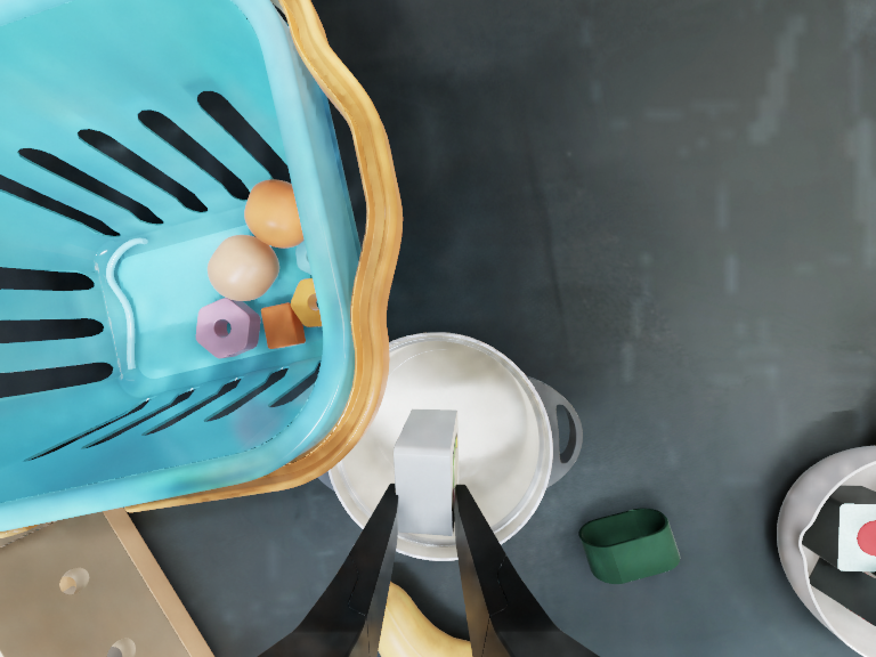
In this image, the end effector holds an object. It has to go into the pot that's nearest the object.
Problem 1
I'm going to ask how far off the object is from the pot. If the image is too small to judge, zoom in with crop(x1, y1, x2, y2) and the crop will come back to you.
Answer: crop(250, 170, 670, 590)
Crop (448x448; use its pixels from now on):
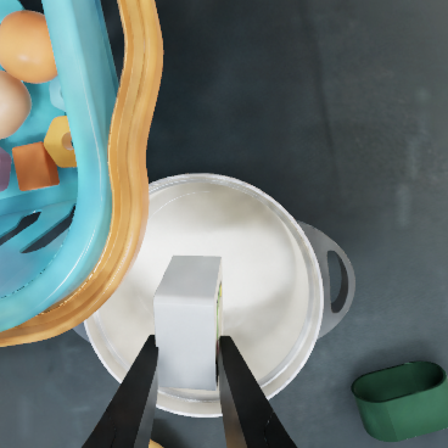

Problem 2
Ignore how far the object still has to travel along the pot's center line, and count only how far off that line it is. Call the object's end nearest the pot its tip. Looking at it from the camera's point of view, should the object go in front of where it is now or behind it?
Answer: behind

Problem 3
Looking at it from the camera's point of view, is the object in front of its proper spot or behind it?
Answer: front

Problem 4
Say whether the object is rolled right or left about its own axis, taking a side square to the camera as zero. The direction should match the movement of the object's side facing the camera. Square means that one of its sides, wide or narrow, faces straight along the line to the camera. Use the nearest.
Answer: left

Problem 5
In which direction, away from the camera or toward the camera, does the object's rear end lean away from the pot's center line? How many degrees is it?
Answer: 11.3° away

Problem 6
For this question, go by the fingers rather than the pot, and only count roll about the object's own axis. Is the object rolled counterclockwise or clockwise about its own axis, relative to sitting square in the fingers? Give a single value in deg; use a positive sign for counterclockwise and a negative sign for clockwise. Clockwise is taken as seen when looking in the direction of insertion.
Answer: +4.0
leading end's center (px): (198, 292)
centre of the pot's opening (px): (197, 296)
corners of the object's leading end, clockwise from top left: (173, 253), (221, 254), (223, 330), (177, 327)
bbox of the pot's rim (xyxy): [82, 177, 319, 413]
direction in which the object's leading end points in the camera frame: [0.13, -0.21, 0.97]
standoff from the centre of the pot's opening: 9.8 mm
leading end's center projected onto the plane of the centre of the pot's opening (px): (200, 285)
